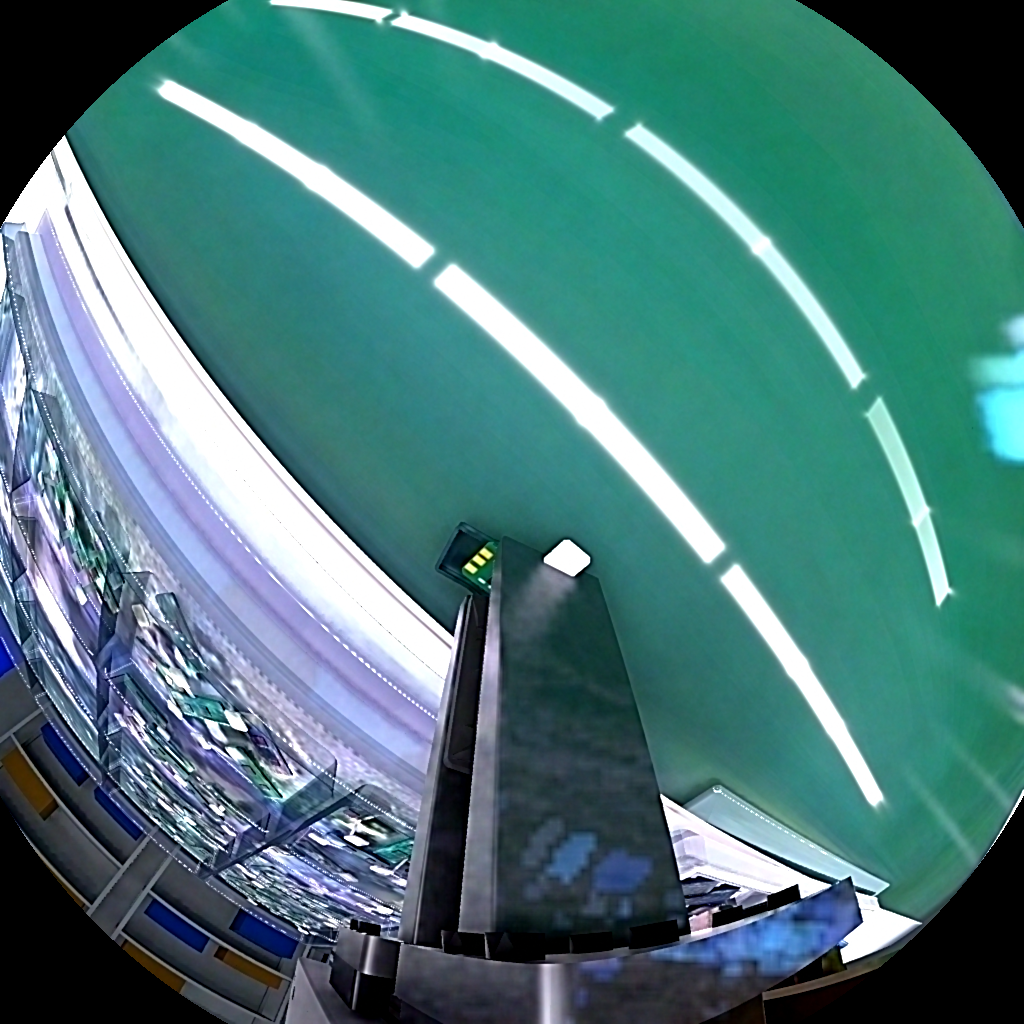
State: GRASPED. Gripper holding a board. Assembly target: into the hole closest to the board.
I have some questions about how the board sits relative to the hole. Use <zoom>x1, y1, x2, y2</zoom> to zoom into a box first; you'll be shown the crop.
<zoom>410, 370, 740, 700</zoom>
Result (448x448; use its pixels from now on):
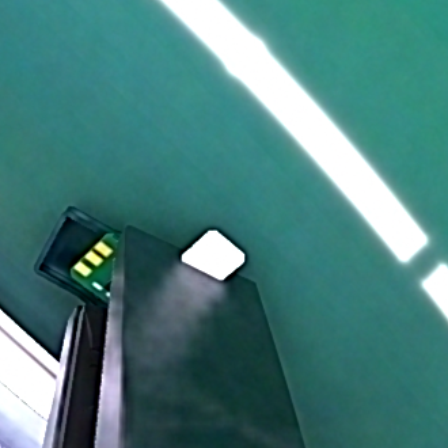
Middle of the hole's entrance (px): x=120, y=281
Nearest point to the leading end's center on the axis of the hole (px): x=112, y=310
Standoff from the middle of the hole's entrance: 13.8 mm
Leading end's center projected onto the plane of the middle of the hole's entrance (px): x=156, y=270

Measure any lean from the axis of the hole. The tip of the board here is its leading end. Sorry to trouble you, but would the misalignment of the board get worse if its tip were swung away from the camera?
No

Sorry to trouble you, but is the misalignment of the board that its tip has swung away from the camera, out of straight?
No

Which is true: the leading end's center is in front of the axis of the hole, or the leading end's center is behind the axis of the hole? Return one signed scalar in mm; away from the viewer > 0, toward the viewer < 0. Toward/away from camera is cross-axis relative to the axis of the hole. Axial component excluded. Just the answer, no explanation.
-3.5

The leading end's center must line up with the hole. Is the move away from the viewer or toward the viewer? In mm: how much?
Away, 3.5 mm
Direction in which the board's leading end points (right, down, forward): [0.09, -0.45, 0.89]
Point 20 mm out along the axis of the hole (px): x=108, y=326
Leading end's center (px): x=153, y=299
